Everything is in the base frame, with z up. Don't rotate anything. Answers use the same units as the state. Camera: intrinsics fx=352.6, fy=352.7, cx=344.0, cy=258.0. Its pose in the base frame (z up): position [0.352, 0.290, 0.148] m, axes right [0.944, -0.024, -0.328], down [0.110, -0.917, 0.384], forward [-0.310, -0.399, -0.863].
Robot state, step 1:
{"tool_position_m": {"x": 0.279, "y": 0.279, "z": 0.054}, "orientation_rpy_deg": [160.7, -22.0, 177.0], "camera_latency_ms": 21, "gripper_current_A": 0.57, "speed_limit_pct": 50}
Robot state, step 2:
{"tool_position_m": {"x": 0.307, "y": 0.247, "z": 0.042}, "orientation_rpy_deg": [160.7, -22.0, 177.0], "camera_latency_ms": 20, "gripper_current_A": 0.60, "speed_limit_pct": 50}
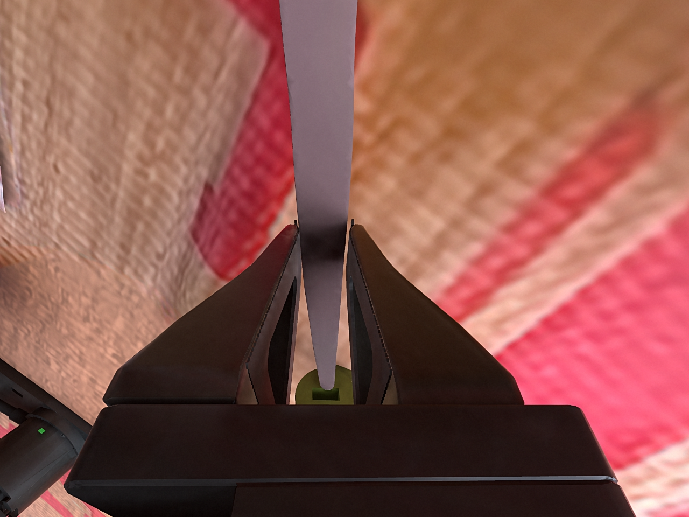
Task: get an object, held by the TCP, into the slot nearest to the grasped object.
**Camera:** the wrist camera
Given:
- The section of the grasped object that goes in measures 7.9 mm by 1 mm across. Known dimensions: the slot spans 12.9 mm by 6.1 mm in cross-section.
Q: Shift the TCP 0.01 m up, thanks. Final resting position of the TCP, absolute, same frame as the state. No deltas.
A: {"x": 0.307, "y": 0.247, "z": 0.052}
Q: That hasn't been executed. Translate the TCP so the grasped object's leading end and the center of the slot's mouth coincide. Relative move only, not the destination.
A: {"x": 0.000, "y": -0.001, "z": 0.002}
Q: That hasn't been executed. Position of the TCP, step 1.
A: {"x": 0.279, "y": 0.279, "z": 0.054}
